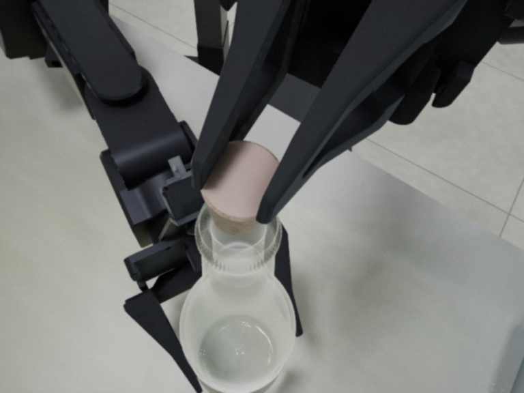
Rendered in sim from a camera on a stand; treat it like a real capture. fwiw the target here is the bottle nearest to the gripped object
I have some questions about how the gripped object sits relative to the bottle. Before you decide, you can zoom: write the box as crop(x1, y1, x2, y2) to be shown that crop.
crop(160, 80, 340, 260)
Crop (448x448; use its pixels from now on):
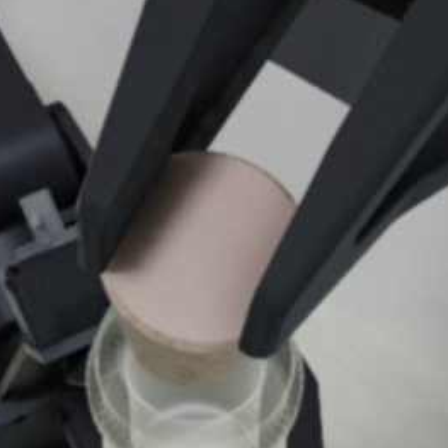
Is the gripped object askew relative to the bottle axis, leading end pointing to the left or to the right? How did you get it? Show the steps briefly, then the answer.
Leading end at x=190, y=328
30 mm back along its center line: x=203, y=256
If it were straight, that would be at x=189, y=204
The difference has a component of 14.2 px to the right
At about 9.15 px/mm, that's 14.2 / 9.15 = 1.6 mm
Its upper end leans asin(1.6 / 30) = 3° that way, so its leading end points to the left
Final answer: left
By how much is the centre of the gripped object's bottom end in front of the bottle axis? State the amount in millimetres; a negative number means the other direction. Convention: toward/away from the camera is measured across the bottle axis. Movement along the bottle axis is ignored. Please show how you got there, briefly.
Leading end at x=190, y=328, bottle at x=195, y=346
Gap along the axis ≈ 5.5 mm
Pushed straight in, it lands at x=190, y=346
Its miss has a component of 0.5 px toward the viewer
Scale that way ≈ 6.43 px/mm
Offset = 0.5 / 6.43 = 0.1 mm
Final answer: 0.1
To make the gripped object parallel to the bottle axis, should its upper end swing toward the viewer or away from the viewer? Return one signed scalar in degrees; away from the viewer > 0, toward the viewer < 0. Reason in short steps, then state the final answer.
Leading end at x=190, y=328
30 mm back along its center line: x=203, y=256
If it were straight, that would be at x=189, y=204
The difference has a component of 48.1 px toward the viewer
At about 7.7 px/mm, that's 48.1 / 7.7 = 6.2 mm
Its upper end leans asin(6.2 / 30) = 12° that way, so its leading end points away from the viewer
Final answer: 12
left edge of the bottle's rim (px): x=115, y=346
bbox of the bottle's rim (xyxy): [116, 278, 274, 419]
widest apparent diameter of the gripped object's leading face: 125 px
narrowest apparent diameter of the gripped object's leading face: 119 px
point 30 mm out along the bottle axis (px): x=195, y=231
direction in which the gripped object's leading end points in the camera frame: [-0.10, 0.30, 0.95]
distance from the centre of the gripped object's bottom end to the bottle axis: 0.7 mm
